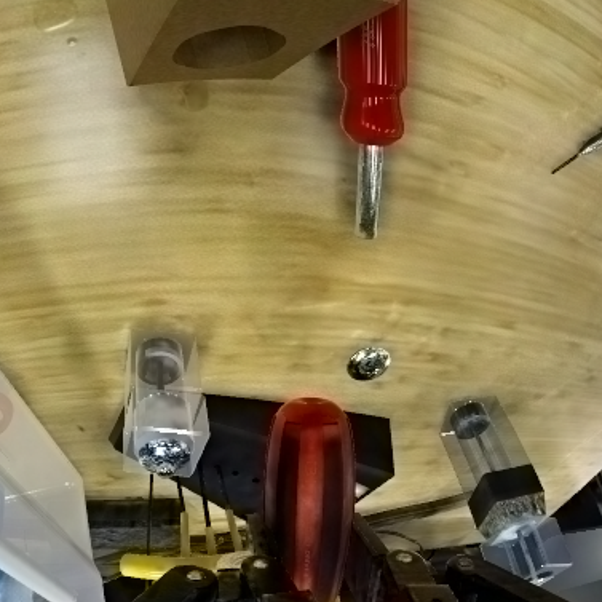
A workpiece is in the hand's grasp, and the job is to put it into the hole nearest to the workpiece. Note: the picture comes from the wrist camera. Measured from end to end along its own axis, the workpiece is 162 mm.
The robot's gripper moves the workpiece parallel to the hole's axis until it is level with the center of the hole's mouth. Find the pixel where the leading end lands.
(248, 47)
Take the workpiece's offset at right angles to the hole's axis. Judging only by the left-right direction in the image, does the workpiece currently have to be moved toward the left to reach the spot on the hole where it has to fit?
Yes
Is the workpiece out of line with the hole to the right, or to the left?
right
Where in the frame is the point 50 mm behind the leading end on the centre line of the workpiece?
(307, 541)
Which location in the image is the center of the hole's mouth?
(228, 48)
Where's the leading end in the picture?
(311, 400)
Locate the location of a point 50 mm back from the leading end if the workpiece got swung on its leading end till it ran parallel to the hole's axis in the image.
(320, 529)
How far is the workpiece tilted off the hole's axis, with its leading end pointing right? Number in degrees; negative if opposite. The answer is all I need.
6
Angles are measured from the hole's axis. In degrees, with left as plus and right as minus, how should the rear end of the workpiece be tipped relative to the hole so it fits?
-6°
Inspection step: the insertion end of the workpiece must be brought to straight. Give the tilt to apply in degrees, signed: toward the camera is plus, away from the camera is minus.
9°
